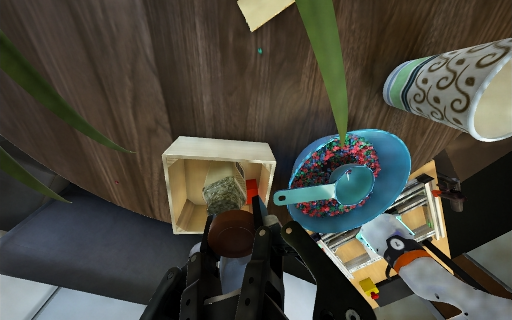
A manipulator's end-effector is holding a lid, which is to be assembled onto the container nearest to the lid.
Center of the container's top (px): (223, 213)
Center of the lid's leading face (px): (236, 229)
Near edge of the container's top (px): (224, 199)
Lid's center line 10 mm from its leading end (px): (235, 239)
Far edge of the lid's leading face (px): (234, 247)
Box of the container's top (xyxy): [205, 199, 241, 225]
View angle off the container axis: 45 degrees
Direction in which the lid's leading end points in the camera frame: [-0.07, -0.41, 0.91]
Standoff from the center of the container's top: 27.9 mm
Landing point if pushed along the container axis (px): (236, 206)
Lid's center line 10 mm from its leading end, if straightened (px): (235, 239)
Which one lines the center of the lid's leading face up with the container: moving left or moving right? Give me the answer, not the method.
Left
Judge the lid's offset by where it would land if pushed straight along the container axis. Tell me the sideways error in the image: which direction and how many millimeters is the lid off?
Right, 12.2 mm
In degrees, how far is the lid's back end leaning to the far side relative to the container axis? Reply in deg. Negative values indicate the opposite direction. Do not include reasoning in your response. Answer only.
-3
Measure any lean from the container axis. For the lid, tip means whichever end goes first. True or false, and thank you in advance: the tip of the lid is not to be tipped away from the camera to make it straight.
True
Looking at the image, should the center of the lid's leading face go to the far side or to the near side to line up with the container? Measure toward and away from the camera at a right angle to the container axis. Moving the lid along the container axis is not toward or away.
Far side
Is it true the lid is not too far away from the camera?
Yes
